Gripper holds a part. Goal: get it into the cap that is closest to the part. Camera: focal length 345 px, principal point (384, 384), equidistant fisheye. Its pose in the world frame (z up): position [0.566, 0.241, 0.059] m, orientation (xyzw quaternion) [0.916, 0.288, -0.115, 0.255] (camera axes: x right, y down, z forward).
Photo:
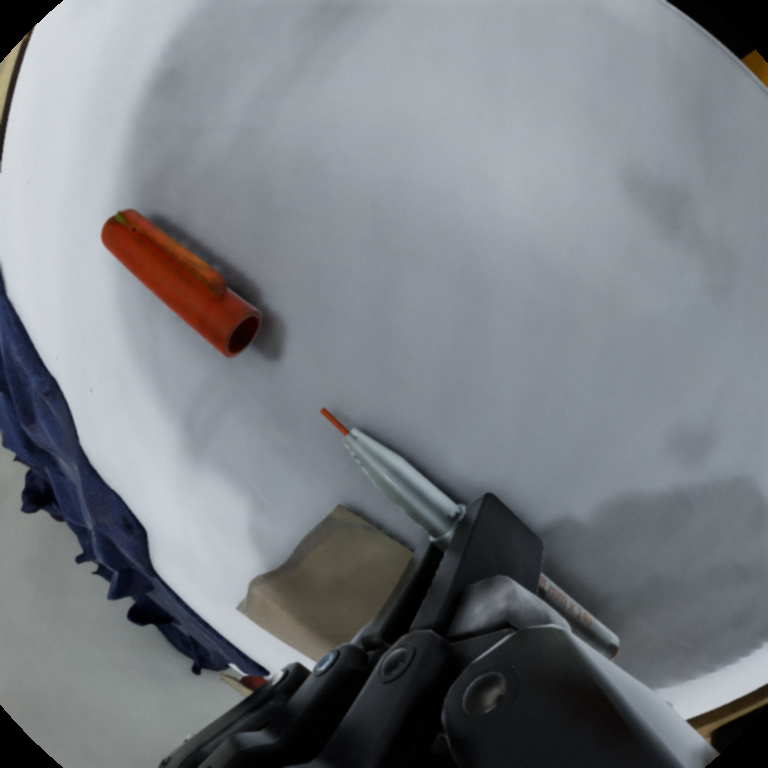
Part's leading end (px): (321, 409)
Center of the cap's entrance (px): (243, 335)
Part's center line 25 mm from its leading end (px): (404, 486)
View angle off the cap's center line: 63 degrees
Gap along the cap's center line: 23 mm
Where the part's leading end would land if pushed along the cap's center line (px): (247, 352)

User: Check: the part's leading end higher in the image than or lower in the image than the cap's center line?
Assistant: Lower

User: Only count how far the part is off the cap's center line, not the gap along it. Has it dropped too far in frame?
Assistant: Yes

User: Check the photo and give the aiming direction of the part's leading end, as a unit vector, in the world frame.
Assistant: [-0.99, 0.09, -0.07]

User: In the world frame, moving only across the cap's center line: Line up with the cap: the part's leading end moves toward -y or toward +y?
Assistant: +y

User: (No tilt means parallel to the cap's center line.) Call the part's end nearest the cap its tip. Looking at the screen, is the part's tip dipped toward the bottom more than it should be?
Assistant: No

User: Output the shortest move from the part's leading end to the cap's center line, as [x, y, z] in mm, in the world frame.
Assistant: [0.1, 6.5, 3.7]

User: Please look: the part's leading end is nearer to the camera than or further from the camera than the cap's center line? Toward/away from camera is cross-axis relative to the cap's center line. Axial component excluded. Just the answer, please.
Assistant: Further
